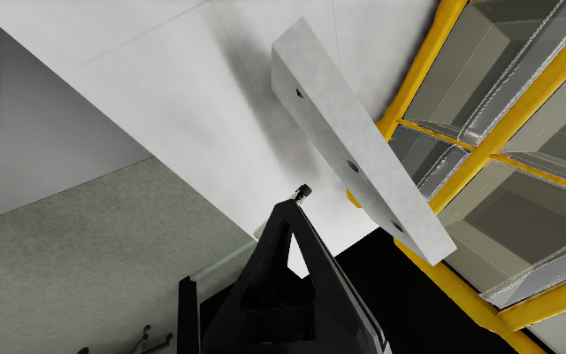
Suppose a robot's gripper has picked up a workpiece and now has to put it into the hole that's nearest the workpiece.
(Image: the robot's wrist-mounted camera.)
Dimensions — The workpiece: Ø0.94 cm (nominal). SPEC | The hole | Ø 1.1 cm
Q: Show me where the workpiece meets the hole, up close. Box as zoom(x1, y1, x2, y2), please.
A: zoom(270, 120, 370, 220)
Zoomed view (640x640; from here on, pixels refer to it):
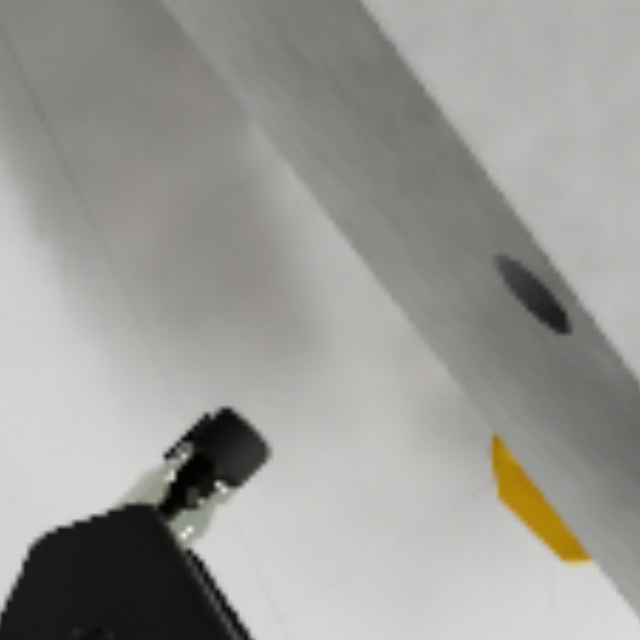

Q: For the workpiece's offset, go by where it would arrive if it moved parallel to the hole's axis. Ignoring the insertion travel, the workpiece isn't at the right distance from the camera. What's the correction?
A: Bring it closer to the camera.

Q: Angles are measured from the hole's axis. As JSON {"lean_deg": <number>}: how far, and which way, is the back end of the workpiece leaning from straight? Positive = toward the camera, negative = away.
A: {"lean_deg": 7.7}

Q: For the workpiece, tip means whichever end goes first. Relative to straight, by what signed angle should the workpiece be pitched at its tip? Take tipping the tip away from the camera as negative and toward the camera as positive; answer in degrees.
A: +7.7°

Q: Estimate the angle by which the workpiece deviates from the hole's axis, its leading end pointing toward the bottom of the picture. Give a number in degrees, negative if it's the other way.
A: -5.5

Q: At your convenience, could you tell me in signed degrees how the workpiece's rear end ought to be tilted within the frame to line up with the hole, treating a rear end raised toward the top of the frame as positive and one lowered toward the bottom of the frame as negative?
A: +5.5°
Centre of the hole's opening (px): (531, 294)
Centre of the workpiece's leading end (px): (249, 429)
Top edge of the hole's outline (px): (495, 254)
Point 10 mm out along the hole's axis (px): (456, 354)
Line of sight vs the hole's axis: 74.9 degrees

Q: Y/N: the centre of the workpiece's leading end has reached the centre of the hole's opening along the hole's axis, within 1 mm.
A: No
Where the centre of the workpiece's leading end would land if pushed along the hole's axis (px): (473, 246)
